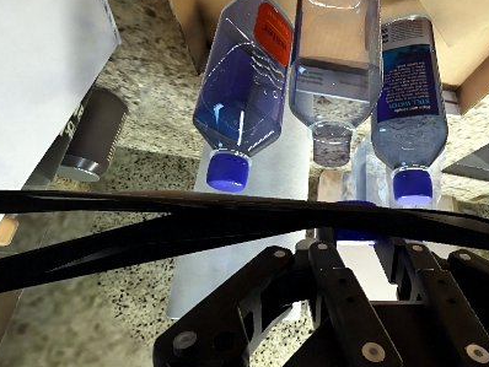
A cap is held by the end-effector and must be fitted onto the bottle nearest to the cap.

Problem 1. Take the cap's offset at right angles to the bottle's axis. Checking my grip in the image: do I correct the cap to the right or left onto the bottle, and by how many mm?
Left, 13.1 mm

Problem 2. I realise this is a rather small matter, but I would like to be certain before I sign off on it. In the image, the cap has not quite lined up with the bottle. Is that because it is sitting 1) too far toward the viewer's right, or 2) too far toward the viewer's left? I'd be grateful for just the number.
1

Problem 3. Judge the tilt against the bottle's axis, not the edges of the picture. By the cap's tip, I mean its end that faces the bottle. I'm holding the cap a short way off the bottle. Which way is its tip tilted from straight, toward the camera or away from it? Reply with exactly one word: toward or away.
toward

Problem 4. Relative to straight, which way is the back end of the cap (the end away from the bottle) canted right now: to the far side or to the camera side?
Far side

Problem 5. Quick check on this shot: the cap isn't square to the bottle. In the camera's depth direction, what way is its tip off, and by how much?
Toward the camera, 5.7°
